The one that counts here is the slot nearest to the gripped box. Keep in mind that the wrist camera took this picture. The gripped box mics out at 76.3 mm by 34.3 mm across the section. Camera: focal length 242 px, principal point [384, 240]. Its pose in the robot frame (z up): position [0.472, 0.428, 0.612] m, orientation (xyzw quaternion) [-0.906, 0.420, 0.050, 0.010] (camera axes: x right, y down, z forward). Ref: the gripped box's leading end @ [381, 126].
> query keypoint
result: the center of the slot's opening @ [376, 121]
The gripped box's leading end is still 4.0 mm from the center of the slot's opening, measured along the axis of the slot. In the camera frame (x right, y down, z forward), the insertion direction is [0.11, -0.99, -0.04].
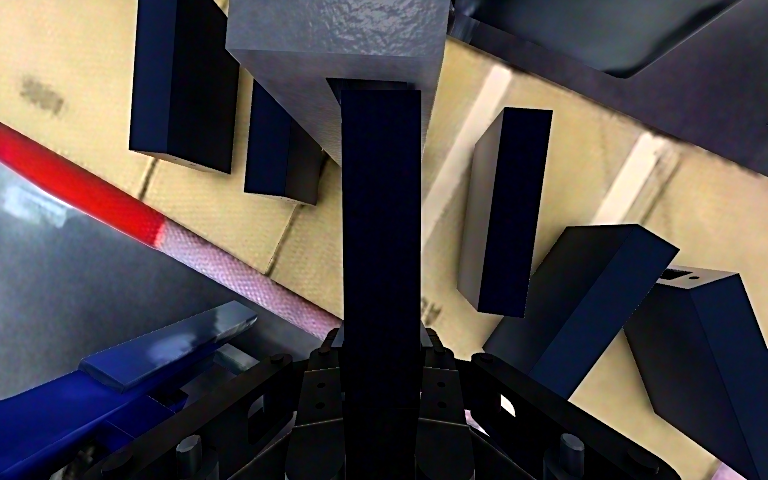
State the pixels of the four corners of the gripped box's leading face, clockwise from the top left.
[340, 89], [421, 89], [404, 148], [357, 148]
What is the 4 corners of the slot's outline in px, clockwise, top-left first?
[325, 77], [407, 81], [406, 147], [359, 143]
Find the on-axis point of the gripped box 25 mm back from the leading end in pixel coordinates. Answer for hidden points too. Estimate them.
[381, 170]
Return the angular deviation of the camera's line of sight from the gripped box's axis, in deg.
67.9
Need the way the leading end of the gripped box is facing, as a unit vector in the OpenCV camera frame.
[-0.01, -1.00, -0.05]
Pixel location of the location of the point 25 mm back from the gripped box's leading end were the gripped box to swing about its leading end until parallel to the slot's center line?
[376, 170]
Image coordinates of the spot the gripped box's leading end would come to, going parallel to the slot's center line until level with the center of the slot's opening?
[381, 119]
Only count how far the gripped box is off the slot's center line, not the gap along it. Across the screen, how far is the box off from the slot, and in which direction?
3.0 mm to the right
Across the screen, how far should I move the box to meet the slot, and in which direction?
3.0 mm to the left
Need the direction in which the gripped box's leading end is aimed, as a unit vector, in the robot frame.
[0.76, 0.65, 0.03]
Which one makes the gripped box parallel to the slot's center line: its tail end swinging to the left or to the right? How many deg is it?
6.5° left
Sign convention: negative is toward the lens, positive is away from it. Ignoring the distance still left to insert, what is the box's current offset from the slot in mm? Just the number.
-2.9
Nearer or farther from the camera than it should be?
nearer
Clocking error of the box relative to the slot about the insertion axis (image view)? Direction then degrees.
CW 5.9 deg
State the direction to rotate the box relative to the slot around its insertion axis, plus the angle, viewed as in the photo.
counterclockwise, 5.9°
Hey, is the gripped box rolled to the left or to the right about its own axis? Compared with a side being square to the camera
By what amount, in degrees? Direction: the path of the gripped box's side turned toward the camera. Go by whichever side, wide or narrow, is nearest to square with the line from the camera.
0.1° right
